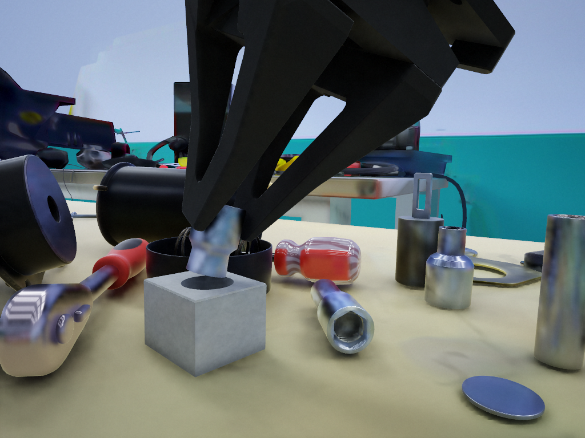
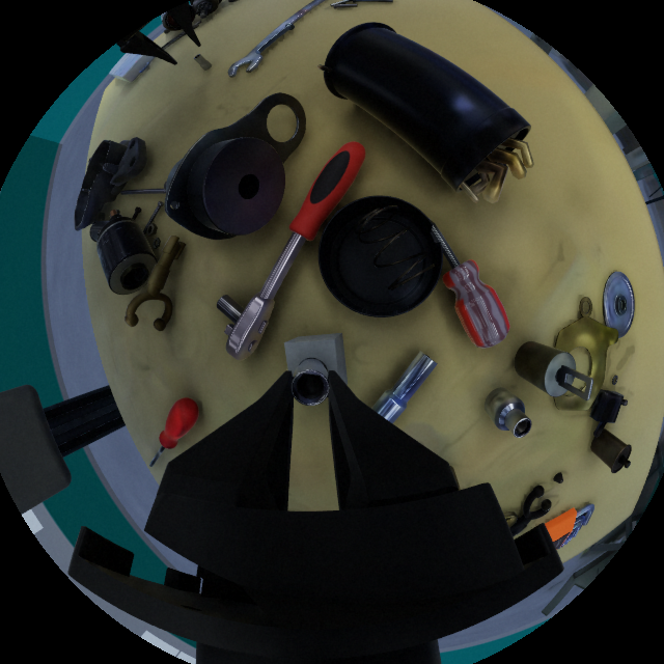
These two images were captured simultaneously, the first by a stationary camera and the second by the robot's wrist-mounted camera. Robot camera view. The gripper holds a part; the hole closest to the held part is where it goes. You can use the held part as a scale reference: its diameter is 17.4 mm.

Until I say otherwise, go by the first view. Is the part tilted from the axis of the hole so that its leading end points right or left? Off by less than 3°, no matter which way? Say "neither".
left
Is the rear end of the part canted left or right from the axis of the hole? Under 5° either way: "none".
right
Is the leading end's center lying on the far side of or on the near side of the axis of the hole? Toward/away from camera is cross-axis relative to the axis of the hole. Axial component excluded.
far side
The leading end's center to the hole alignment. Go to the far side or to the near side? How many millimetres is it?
2 mm to the near side
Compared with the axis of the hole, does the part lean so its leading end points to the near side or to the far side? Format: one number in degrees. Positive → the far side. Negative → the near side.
-6.2
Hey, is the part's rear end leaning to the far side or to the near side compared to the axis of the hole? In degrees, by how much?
6.2° to the far side
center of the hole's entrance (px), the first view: [207, 282]
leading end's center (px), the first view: [206, 272]
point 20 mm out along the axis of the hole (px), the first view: [207, 225]
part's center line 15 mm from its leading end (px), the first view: [216, 231]
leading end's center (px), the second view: [311, 371]
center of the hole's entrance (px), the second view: [312, 373]
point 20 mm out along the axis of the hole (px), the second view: [300, 385]
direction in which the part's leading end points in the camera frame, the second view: [-0.05, -0.15, 0.99]
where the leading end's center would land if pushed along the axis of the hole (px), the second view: [313, 369]
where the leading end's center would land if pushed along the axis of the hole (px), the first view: [206, 280]
